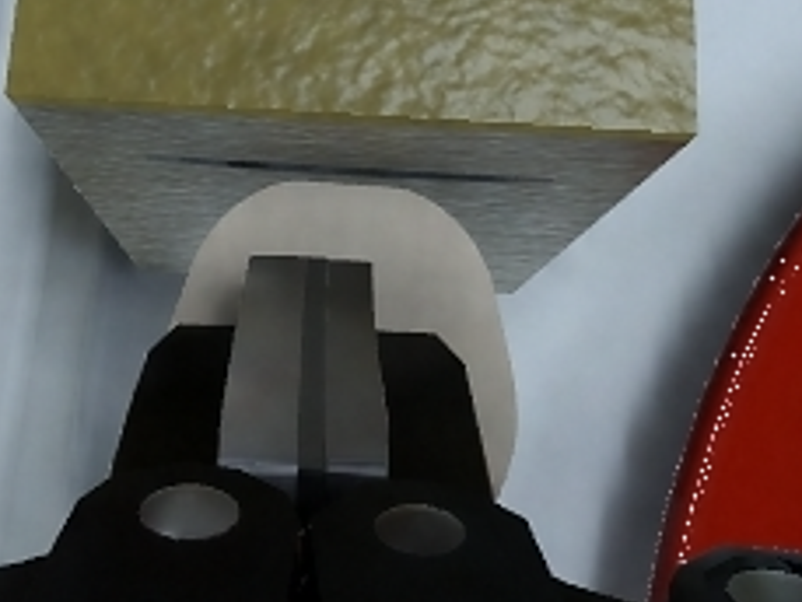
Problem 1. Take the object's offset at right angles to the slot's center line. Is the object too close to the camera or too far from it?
Too close

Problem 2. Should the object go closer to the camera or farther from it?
Farther

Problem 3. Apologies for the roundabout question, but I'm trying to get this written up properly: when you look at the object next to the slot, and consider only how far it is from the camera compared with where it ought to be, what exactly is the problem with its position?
It's too close to the camera
